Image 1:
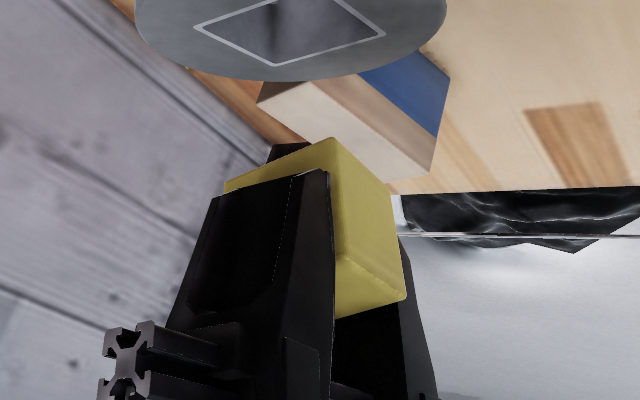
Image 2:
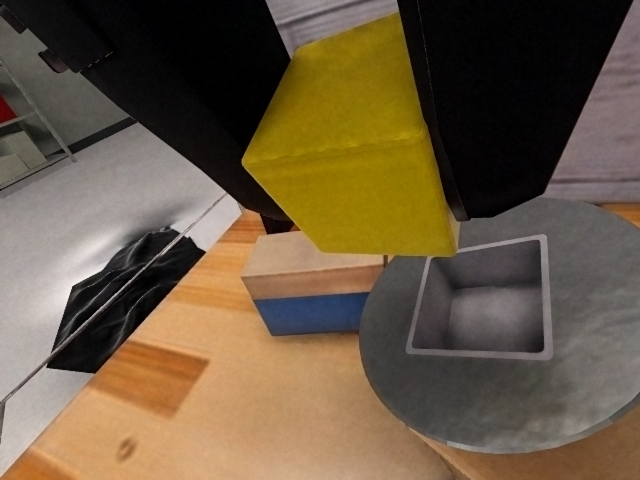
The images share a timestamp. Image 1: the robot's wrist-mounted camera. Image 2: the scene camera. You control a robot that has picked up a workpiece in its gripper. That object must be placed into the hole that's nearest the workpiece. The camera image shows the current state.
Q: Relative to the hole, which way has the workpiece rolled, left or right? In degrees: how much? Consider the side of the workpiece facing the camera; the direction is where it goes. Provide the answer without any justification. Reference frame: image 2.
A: Left, 2 degrees
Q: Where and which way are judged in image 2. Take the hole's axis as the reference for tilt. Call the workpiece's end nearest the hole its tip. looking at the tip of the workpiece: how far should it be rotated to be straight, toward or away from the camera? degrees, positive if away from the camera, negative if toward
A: -21°
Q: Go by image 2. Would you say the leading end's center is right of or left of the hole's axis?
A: Left
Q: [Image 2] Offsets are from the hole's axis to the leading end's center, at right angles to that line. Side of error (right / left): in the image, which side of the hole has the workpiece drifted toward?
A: Left
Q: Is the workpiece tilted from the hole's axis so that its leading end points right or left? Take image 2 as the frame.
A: Left
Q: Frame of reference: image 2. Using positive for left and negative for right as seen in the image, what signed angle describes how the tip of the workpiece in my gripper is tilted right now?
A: 8°
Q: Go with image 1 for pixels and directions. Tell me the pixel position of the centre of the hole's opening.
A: (292, 31)
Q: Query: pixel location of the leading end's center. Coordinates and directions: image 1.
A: (308, 184)
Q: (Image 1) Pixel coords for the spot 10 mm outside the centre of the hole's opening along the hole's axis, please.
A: (294, 70)
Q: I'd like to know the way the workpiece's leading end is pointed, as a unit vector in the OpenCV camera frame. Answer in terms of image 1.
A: [-0.08, -0.86, 0.51]
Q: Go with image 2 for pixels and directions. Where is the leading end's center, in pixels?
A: (394, 196)
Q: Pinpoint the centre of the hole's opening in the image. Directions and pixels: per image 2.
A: (474, 294)
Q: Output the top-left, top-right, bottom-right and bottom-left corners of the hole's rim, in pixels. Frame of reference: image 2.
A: (431, 257), (540, 238), (544, 353), (410, 348)
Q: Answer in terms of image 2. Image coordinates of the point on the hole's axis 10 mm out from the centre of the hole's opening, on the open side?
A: (458, 270)
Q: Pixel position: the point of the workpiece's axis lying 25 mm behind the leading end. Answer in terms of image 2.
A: (350, 98)
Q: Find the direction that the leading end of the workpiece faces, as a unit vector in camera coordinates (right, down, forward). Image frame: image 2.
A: [0.44, 0.51, 0.74]
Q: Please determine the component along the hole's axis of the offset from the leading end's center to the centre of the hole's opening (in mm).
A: 37.4 mm
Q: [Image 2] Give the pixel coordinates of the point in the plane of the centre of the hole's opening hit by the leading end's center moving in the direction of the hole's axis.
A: (467, 298)
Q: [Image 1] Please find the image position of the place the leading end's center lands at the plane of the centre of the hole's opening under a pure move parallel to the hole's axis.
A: (301, 32)
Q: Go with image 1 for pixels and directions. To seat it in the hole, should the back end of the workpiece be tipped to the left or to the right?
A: left
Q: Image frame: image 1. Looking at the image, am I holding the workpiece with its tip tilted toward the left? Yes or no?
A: Yes
